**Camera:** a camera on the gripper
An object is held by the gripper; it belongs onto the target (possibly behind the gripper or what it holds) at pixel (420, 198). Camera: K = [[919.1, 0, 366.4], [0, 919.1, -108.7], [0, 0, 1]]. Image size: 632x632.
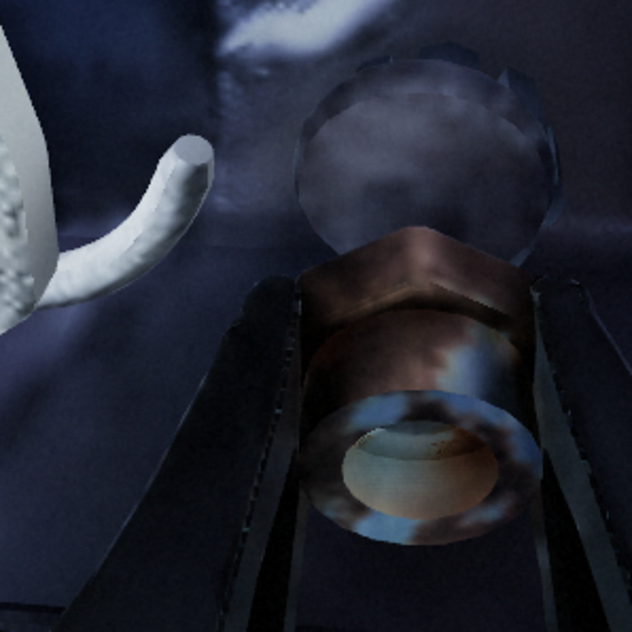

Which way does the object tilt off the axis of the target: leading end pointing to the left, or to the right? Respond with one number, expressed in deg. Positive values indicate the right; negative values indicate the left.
-4.3
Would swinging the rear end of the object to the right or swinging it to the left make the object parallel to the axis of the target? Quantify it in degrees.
Left, 4.3°
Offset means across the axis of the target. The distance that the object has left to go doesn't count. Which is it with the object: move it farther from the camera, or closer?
Move it closer to the camera, 2.0 mm.
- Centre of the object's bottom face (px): (415, 319)
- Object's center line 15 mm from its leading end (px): (419, 460)
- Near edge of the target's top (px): (426, 95)
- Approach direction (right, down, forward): [0.10, -0.43, 0.90]
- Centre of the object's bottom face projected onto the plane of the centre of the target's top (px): (421, 211)
